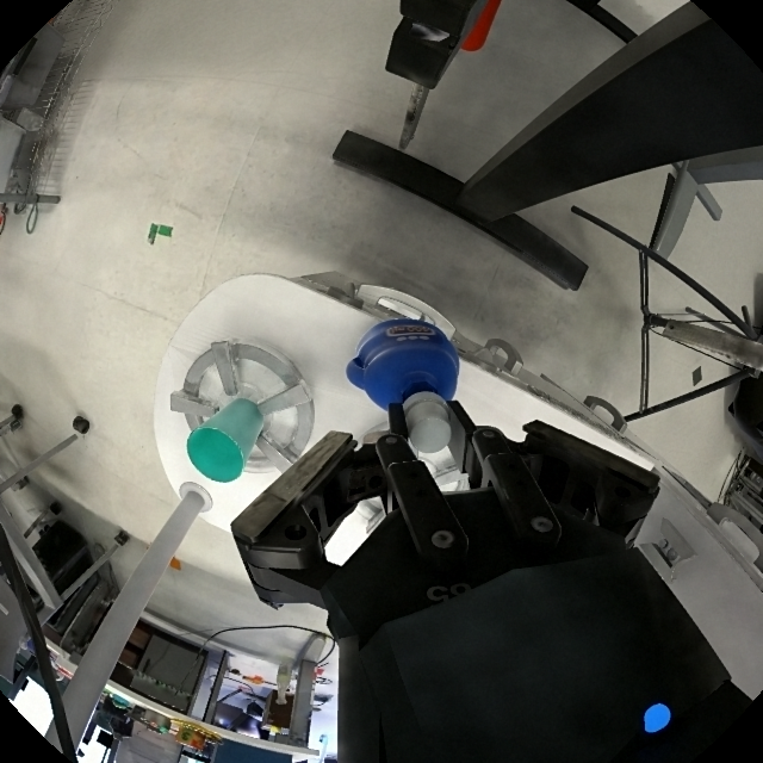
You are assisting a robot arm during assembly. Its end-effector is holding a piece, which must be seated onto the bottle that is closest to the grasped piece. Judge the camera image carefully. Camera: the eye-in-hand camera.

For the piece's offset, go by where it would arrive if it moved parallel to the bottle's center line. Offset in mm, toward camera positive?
-5.9 mm
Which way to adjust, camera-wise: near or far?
Near.
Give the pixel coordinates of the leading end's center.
(424, 413)
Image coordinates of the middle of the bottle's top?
(420, 398)
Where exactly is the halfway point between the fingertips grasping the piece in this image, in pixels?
(422, 419)
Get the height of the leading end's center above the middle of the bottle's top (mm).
6.4 mm
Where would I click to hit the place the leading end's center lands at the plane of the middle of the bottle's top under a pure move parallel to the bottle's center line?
(422, 408)
